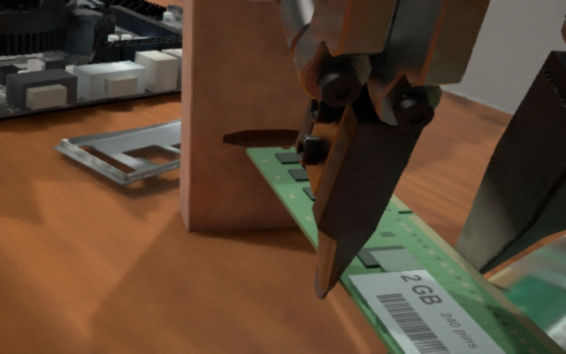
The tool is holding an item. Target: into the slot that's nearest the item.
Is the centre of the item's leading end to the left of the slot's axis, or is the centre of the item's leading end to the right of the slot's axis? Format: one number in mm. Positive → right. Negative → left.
2.7
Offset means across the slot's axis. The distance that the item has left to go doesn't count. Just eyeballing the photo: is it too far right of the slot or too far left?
It's too far right.
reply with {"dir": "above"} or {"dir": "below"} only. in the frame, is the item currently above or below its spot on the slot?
{"dir": "above"}
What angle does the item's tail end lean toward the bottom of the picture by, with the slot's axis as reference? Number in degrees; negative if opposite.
-3
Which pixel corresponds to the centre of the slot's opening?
(273, 138)
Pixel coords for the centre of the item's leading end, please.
(293, 148)
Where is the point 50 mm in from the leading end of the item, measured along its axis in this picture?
(347, 209)
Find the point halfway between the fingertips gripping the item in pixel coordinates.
(385, 287)
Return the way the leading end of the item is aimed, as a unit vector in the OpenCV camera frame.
[-0.25, -0.34, 0.91]
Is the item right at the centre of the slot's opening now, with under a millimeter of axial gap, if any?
no
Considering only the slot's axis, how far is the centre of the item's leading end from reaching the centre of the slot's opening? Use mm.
15.1 mm
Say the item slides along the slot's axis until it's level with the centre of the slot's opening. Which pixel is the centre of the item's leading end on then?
(281, 132)
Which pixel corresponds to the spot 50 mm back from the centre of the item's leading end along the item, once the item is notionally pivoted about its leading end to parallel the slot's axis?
(347, 219)
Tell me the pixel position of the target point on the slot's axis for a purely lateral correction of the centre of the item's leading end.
(285, 154)
